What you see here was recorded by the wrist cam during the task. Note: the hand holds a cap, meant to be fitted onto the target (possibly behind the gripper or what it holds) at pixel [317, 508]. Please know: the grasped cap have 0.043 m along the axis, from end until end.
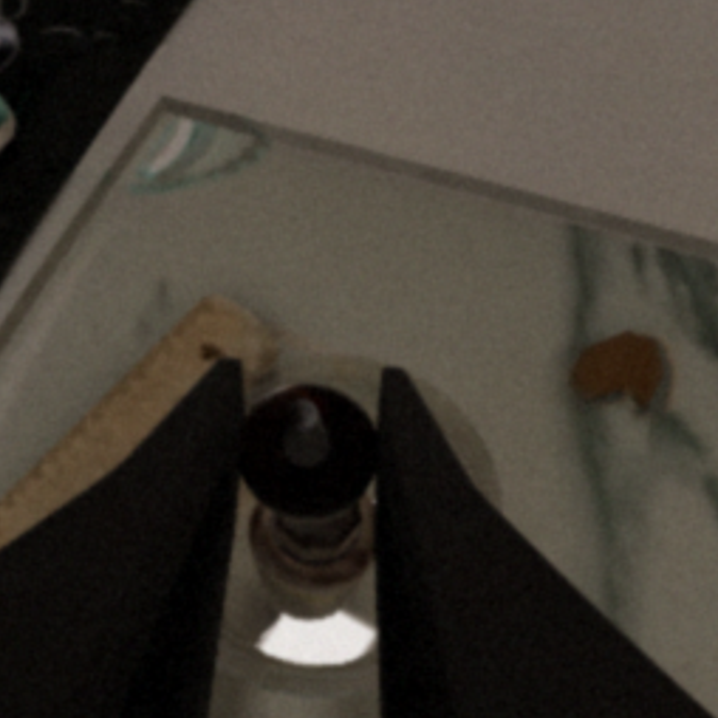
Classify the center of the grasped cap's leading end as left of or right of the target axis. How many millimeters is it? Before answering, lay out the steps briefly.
Bottom at (309, 461), target at (317, 508)
Gap along the axis ≈ 14.5 mm
Pushed straight on, it lands at (308, 486)
Its miss has a component of 10.6 px left
Scale that way ≈ 5.7 px/mm
Offset = 10.6 / 5.7 = 1.9 mm
Answer: 1.9 mm left
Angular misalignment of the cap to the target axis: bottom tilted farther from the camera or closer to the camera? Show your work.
Bottom at (309, 461)
30 mm back along its center line: (304, 431)
If it were straight, that would be at (311, 387)
The difference has a component of 42.5 px closer to the camera
At about 7.34 px/mm, that's 42.5 / 7.34 = 5.8 mm
Its upper end leans asin(5.8 / 30) = 11° that way, so its bottom points farther from the camera
Answer: Farther
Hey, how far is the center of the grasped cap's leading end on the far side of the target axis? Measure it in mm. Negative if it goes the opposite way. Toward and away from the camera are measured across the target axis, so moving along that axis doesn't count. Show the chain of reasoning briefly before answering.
Bottom at (309, 461), target at (317, 508)
Gap along the axis ≈ 14.5 mm
Pushed straight on, it lands at (308, 486)
Its miss has a component of 21.3 px farther from the camera
Scale that way ≈ 5.31 px/mm
Offset = 21.3 / 5.31 = 4.0 mm
Answer: 4.0
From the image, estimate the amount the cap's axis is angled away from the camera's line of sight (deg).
7
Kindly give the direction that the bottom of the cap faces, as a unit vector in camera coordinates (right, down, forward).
[-0.05, 0.50, 0.87]
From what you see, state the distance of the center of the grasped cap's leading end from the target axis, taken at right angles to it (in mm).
4.4
